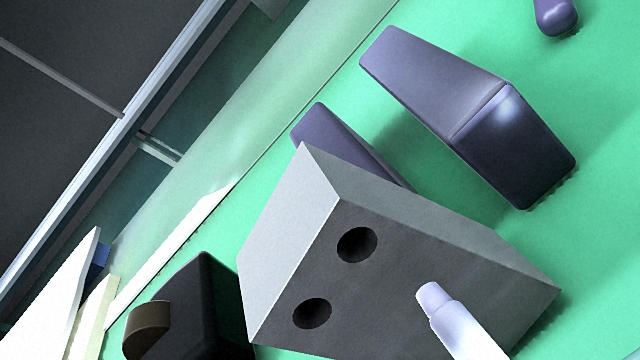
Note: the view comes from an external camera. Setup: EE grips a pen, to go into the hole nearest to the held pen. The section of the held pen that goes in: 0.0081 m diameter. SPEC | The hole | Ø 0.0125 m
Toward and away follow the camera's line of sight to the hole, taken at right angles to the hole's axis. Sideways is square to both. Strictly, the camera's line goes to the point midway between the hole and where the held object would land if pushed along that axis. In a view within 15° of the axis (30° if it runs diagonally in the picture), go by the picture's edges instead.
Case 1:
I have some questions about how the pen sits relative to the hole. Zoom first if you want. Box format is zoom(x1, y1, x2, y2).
zoom(200, 40, 520, 360)
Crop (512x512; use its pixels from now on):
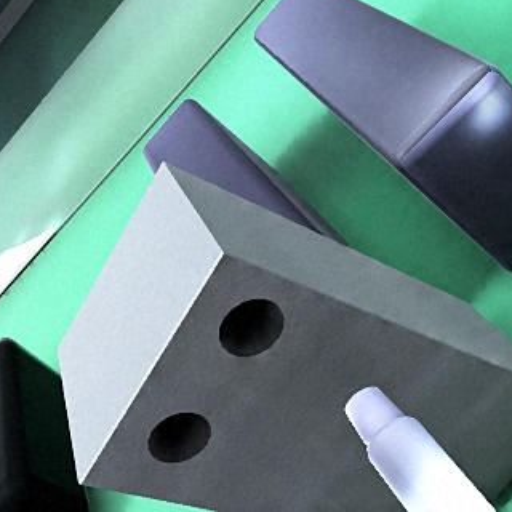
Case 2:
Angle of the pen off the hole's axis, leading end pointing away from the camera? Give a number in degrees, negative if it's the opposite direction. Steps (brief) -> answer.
If it were straight, the pen would be seen about 51° from end-on
It's seen about 61° from end-on
Its tail end leans 61 - 51 = 10° further from the camera, so its leading end points nearer to the camera
So: -10
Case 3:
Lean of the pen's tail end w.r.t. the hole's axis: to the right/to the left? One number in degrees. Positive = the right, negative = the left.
3
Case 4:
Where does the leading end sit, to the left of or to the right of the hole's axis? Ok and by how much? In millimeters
7.9 mm right
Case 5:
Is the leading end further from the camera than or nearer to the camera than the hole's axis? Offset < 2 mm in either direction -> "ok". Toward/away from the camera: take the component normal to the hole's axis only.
Nearer
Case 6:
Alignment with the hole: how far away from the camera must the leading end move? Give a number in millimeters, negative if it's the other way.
3.9
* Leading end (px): (362, 401)
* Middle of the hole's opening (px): (251, 328)
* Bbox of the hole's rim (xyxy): [219, 298, 283, 356]
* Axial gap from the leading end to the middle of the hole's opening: 29.5 mm
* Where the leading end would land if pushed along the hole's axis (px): (279, 289)
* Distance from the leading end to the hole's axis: 8.8 mm
